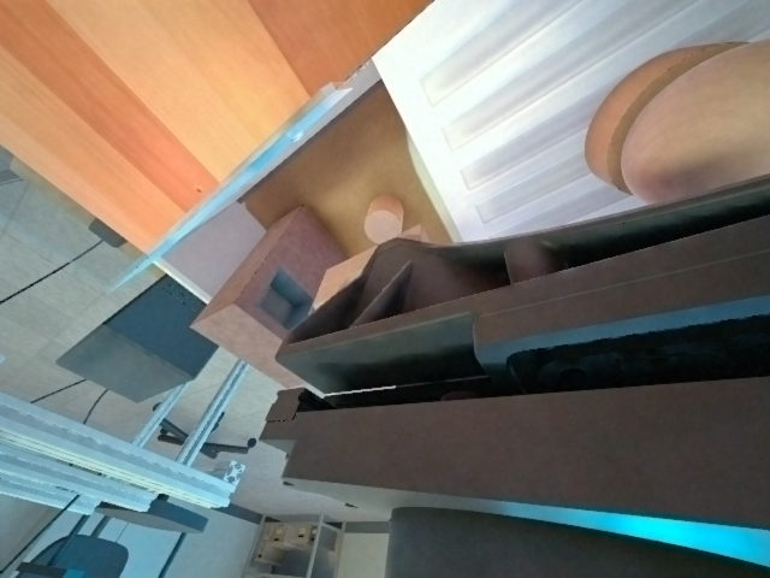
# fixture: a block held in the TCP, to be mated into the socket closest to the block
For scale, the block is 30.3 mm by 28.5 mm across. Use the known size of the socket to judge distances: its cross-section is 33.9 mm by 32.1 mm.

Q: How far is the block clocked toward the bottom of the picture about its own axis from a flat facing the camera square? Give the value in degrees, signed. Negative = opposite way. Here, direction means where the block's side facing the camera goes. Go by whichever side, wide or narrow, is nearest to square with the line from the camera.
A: +34.1

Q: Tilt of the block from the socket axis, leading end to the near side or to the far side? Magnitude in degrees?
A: 0.5° to the near side

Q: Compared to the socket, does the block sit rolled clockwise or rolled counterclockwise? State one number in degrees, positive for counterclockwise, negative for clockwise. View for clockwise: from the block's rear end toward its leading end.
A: -0.4

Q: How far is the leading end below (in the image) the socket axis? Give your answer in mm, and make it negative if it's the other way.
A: +11.8

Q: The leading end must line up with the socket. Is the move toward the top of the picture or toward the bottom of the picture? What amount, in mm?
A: 11.8 mm up
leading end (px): (335, 303)
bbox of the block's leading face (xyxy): [311, 269, 354, 338]
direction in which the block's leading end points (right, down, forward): [-0.85, 0.35, 0.38]
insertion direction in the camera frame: [-0.85, 0.35, 0.39]
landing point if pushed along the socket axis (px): (295, 320)
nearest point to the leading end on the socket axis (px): (328, 284)
